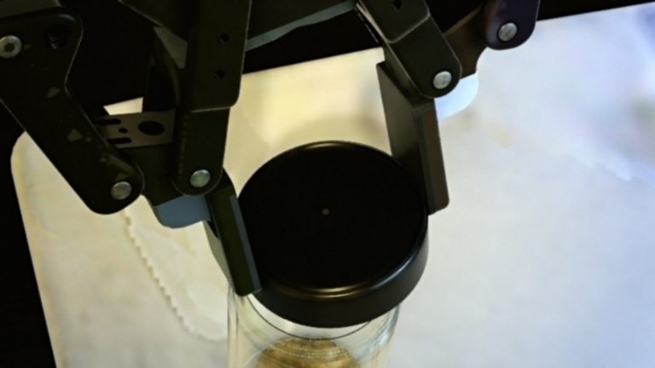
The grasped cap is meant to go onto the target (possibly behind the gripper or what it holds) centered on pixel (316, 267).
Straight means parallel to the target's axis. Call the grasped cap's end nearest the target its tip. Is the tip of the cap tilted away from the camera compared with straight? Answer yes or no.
no
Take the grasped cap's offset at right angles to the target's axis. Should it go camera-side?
Yes.
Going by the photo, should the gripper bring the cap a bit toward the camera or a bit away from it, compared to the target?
A bit toward the camera, 4.0 mm.
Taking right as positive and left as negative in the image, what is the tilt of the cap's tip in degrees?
6°
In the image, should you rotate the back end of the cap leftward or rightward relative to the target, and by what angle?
Rightward, 6°
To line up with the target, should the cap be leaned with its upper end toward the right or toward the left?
Its upper end should be leaned toward the right.
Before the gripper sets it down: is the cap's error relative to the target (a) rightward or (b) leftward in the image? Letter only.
a
